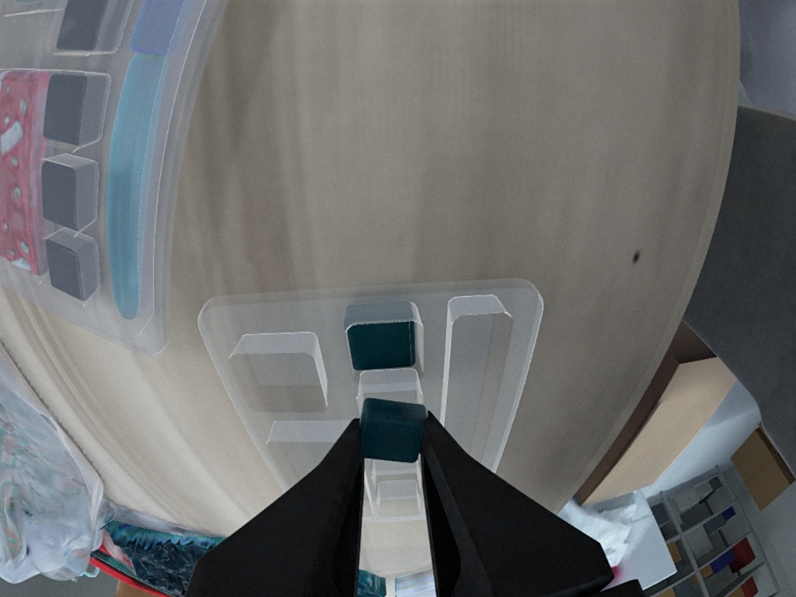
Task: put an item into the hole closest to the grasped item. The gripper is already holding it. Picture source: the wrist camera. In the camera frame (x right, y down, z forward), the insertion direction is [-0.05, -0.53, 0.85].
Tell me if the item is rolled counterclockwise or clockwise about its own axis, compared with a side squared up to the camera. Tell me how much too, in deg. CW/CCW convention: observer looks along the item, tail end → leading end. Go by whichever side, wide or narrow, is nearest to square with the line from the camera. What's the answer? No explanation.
clockwise, 7.2°
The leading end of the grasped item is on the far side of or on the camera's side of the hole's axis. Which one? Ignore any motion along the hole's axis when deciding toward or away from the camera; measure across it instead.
camera's side
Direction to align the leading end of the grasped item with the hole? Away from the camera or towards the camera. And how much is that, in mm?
away, 3 mm
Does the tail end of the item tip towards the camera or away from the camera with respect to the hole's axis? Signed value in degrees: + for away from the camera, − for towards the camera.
-9.8
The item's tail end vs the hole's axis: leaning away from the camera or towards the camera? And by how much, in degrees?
towards, 9.8°
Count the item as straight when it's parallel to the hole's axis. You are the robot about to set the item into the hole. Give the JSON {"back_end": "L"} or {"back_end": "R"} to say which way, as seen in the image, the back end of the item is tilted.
{"back_end": "L"}
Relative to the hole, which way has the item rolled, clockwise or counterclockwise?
clockwise
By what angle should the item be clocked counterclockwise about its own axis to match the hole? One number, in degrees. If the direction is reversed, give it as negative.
11.1
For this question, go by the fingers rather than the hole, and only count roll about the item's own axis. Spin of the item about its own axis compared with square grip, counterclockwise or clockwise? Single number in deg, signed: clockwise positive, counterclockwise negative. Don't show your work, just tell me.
9.3
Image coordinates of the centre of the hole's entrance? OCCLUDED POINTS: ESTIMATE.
[391, 414]
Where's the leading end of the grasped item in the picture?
[391, 421]
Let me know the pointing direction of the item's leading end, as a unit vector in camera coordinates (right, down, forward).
[0.00, -0.37, 0.93]
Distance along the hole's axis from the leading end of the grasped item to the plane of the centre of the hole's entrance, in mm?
5 mm
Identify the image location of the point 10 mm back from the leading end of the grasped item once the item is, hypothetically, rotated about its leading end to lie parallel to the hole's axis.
[392, 446]
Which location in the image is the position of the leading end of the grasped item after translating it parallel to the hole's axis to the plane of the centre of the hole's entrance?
[390, 409]
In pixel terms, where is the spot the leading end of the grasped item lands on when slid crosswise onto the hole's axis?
[391, 426]
